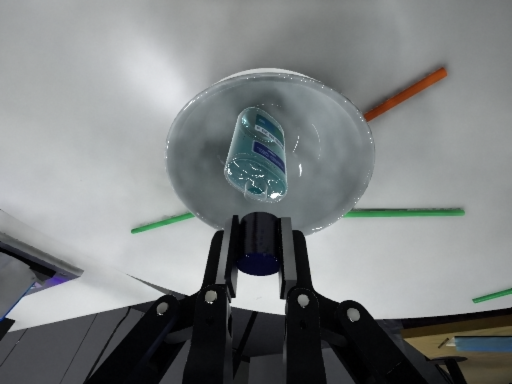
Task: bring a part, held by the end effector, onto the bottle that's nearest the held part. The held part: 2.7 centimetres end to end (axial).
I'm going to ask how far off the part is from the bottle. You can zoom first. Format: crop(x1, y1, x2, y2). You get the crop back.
crop(200, 150, 340, 290)
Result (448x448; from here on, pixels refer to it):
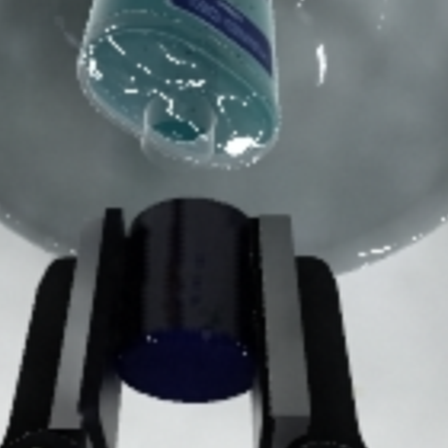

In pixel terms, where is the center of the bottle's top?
[179, 117]

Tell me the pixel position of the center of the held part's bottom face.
[193, 236]

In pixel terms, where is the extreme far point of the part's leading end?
[189, 272]

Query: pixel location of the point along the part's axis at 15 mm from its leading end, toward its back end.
[191, 308]

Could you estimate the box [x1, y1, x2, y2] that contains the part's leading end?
[128, 196, 257, 272]

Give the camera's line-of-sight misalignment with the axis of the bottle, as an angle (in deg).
42°

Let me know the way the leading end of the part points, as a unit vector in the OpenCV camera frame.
[0.04, -0.72, 0.69]

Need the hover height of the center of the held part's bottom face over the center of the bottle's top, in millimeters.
32.2 mm

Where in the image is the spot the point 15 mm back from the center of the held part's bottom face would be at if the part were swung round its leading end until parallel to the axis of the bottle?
[189, 306]

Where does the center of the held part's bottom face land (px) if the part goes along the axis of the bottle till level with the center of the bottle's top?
[200, 119]

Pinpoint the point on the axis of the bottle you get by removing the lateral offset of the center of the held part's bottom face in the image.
[168, 233]
